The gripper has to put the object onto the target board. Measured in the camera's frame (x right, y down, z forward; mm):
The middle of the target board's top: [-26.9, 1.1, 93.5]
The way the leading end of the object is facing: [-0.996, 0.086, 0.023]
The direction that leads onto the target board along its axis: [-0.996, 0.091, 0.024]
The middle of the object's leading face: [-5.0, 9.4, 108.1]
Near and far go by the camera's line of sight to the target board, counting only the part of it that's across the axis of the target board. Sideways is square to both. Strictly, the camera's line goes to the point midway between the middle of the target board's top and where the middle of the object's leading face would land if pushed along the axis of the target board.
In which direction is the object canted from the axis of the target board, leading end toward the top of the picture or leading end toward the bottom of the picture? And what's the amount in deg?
0°

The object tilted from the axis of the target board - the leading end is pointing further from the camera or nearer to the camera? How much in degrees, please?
0°

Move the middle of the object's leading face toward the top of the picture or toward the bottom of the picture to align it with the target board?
up

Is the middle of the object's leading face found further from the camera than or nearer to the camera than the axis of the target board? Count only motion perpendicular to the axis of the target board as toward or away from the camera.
further
